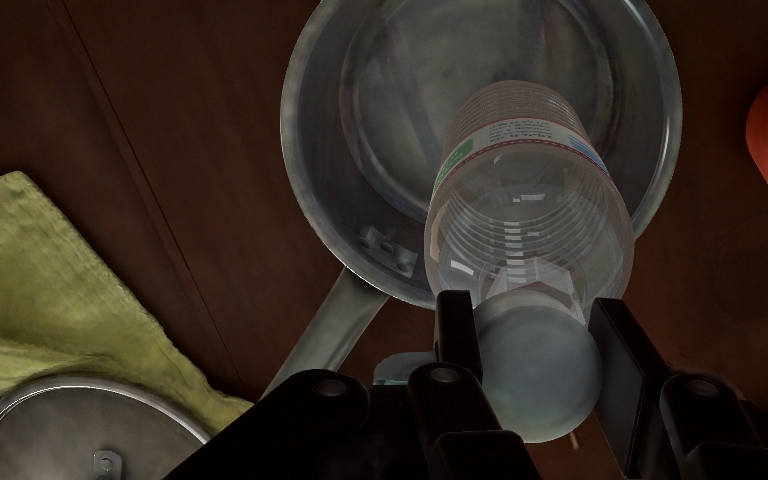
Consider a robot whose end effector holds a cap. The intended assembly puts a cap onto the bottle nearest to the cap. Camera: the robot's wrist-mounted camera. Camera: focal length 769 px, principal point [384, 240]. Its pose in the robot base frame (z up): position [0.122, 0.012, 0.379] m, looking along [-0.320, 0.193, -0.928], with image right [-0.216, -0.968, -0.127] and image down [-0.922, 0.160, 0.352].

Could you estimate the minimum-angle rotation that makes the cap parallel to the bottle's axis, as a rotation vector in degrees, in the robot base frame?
[-9, -12, 0]

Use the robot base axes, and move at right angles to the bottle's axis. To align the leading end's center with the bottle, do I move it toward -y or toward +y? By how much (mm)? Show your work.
Move to the right ≈ 4.5 mm, along [-0.07, -1.00, 0.00]
Move further from the camera ≈ 2.6 mm, along [-1.00, 0.07, 0.00]
y: 4.5 × -1.0 + 2.6 × 0.07 = -4.3 mm
So: -y, 4.3 mm

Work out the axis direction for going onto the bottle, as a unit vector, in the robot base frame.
[0.00, 0.00, -1.00]

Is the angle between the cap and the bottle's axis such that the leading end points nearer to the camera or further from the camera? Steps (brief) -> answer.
Leading end at [519, 354]
10 mm back along its center line: [527, 367]
If it were straight, that would be at [521, 377]
The difference has a component of 8.9 px nearer to the camera
At about 4.11 px/mm, that's 8.9 / 4.11 = 2.2 mm
Its back end leans asin(2.2 / 10) = 13° that way, so its leading end points further from the camera
So: further

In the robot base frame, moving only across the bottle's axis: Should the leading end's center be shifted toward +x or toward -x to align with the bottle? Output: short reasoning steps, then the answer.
Move to the right ≈ 4.5 mm, along [-0.07, -1.00, 0.00]
Move further from the camera ≈ 2.6 mm, along [-1.00, 0.07, 0.00]
x: 4.5 × -0.07 + 2.6 × -1.0 = -2.9 mm
So: -x

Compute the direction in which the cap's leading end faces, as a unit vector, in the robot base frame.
[-0.21, 0.16, -0.97]

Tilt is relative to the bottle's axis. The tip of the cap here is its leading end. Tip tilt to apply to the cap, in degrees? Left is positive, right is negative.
-9°

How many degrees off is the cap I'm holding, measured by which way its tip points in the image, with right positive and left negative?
-9°

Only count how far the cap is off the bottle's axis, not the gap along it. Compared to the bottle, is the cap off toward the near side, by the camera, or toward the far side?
Toward the near side, 2.6 mm.

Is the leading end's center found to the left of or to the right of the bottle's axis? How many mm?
left, 4.5 mm

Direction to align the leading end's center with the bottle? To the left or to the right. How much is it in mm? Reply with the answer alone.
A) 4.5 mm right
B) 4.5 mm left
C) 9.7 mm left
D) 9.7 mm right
A
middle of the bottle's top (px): [535, 320]
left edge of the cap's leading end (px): [453, 362]
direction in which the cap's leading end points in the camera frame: [0.01, -0.12, 0.99]
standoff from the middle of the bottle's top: 21.2 mm
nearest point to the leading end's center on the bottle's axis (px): [540, 363]
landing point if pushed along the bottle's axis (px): [516, 313]
